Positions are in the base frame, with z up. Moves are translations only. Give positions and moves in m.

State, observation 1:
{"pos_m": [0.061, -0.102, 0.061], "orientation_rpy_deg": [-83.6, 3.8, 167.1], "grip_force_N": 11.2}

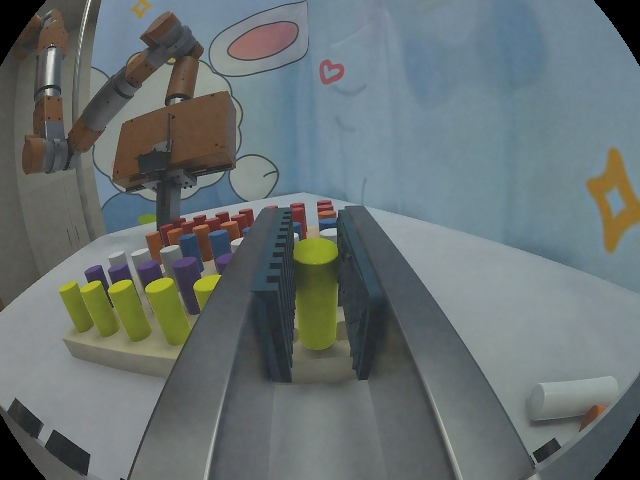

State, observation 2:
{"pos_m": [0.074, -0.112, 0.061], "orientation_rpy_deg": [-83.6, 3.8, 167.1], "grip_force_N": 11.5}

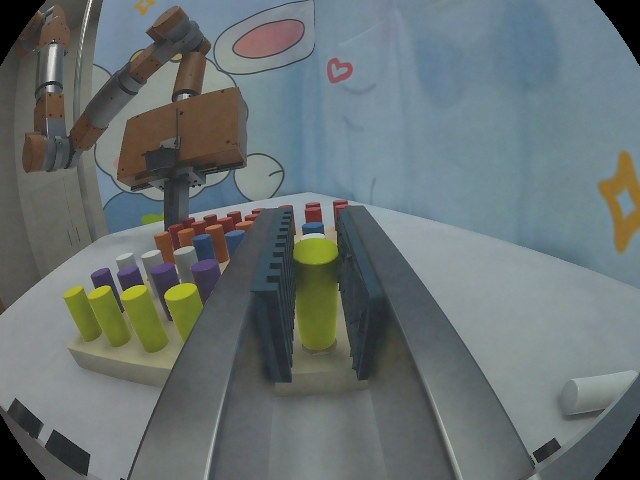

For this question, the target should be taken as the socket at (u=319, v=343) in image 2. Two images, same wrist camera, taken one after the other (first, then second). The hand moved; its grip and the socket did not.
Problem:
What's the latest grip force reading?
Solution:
11.5 N

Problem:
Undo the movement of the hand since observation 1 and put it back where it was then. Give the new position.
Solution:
[0.061, -0.102, 0.061]

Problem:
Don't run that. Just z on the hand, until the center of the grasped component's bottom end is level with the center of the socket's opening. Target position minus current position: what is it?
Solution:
[0.000, 0.000, -0.005]
